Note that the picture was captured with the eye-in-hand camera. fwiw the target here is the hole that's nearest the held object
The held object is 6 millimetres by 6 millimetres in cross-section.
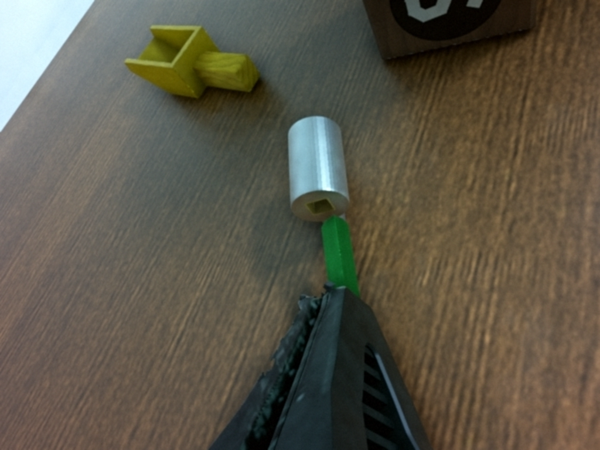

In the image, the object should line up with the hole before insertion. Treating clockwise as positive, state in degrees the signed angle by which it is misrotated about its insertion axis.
-27°
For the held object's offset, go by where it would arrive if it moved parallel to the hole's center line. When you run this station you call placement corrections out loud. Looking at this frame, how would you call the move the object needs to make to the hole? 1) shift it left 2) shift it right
1
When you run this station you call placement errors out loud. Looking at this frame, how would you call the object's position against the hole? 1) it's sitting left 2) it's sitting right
2
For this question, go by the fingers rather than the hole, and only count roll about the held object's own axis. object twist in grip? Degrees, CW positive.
-12°
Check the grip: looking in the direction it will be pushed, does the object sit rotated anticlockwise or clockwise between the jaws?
It sits rotated anticlockwise between the jaws.
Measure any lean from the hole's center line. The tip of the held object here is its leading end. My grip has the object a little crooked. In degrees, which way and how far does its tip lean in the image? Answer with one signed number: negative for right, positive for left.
2°
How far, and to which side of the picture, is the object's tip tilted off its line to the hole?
2° to the left
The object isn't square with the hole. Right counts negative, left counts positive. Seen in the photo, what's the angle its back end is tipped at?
-2°
